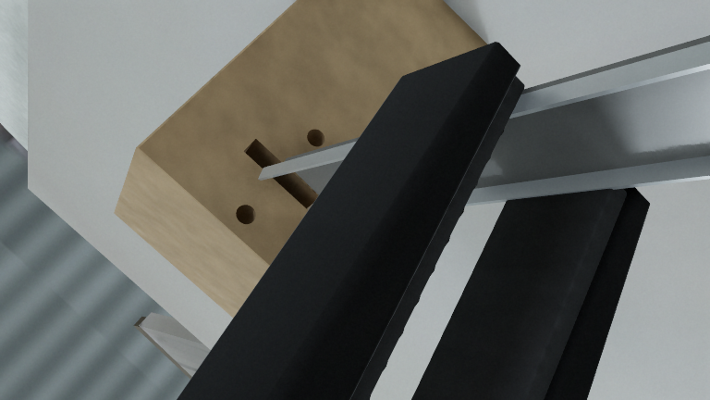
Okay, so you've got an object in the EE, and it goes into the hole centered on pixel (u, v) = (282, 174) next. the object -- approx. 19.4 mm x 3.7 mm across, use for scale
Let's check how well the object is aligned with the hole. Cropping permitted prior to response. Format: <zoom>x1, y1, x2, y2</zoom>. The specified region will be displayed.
<zoom>170, 90, 360, 280</zoom>
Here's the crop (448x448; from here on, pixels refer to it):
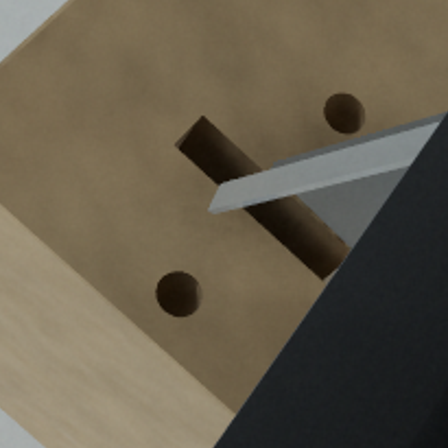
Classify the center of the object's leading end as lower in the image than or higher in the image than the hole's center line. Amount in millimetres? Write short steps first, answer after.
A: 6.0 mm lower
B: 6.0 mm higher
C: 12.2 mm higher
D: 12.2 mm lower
Leading end at (299, 245), hole at (265, 200)
Gap along the axis ≈ 5.3 mm
Pushed straight in, it lands at (282, 260)
Its miss has a component of 57.9 px down in the image
Scale that way ≈ 9.71 px/mm
Offset = 57.9 / 9.71 = 6.0 mm
So: A
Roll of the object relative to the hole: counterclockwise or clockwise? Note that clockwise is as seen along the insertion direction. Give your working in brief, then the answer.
Across its leading end, its midline runs from (291, 262) to (307, 228)
Matched to the hole, that would run from (287, 258) to (311, 231)
So it's rolled about 17° counterclockwise
So: Counterclockwise
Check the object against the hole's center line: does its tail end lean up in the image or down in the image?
Down
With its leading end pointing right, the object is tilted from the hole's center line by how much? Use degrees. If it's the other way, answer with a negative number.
-10
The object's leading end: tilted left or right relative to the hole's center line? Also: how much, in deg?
Left, 10 deg
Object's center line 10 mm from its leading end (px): (351, 235)
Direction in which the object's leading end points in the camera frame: [-0.54, 0.08, 0.84]
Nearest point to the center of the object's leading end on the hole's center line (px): (281, 183)
